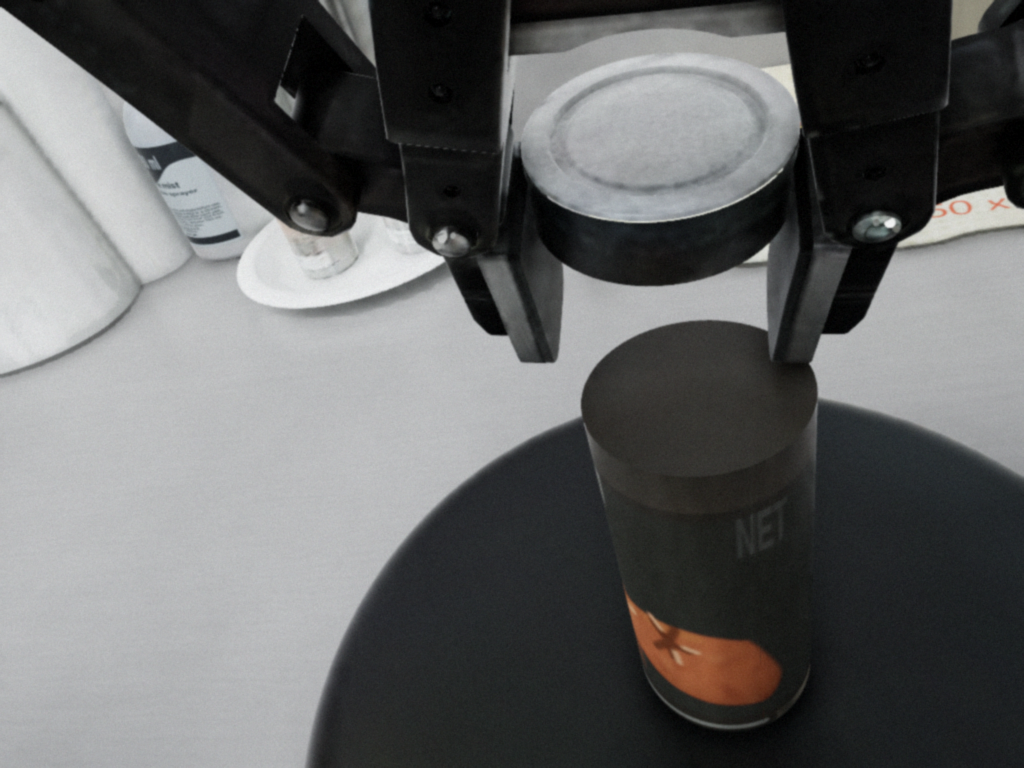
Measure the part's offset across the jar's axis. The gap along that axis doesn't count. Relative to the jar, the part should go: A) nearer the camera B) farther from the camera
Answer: A
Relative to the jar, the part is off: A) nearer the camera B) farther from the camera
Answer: B
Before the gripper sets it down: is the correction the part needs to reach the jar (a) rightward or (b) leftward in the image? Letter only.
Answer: a
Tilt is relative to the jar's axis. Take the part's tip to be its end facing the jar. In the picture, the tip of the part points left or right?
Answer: left
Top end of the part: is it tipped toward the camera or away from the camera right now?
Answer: toward
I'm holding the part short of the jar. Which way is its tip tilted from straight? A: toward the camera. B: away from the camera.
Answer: B
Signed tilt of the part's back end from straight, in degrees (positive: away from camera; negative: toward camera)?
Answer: -10°
